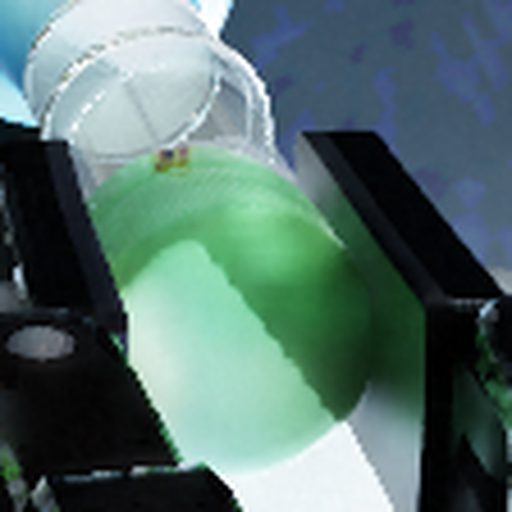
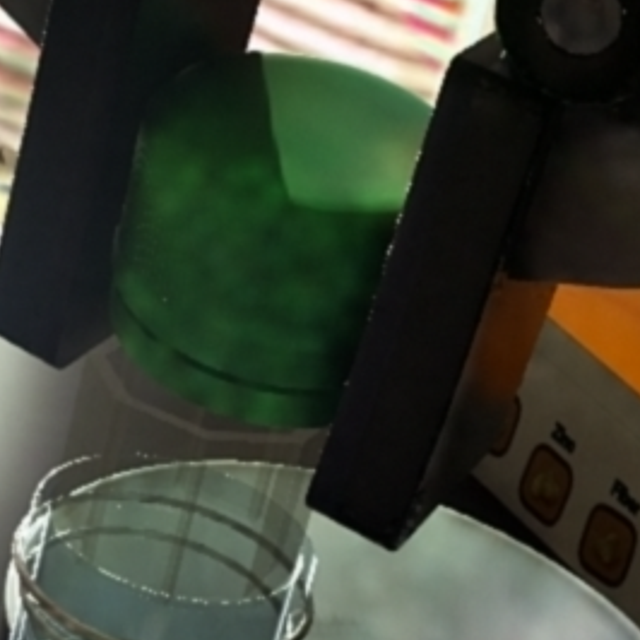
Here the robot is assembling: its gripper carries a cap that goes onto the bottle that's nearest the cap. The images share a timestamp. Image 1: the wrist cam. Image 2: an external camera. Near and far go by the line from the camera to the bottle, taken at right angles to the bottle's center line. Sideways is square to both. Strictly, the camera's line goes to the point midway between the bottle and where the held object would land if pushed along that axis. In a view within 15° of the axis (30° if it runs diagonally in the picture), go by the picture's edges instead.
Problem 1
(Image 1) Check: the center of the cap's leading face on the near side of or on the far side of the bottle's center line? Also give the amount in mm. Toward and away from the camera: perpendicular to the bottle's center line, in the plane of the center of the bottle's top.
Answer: 0.1 mm to the far side

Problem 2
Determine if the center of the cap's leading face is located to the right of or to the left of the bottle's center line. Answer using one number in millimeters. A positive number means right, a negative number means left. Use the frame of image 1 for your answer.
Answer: -2.8

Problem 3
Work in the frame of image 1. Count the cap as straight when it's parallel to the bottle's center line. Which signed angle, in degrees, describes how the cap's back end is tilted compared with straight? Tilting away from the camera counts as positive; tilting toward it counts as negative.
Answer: -13°

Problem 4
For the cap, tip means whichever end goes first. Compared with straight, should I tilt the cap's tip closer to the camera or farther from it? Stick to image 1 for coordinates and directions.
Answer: Closer to the camera.

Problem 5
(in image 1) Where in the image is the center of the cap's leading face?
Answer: (191, 269)

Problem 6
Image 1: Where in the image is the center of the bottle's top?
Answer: (200, 224)

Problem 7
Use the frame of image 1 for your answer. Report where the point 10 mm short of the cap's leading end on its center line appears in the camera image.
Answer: (213, 309)

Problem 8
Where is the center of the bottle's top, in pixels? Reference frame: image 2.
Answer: (213, 381)

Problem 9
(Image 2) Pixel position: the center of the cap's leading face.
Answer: (263, 326)

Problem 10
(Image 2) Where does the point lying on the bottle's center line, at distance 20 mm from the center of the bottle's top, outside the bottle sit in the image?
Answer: (272, 151)

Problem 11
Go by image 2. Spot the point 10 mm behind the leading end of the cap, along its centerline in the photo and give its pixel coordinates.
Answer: (289, 223)

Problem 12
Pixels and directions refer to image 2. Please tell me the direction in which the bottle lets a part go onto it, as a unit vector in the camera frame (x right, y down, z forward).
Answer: [-0.21, 0.92, 0.32]

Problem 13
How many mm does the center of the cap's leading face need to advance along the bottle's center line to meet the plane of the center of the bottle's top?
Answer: 5.6 mm

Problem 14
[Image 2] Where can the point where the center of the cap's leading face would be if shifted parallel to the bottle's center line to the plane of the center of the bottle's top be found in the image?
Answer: (247, 388)

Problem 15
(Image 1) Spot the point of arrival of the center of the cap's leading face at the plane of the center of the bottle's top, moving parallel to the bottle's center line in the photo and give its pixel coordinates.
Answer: (175, 237)
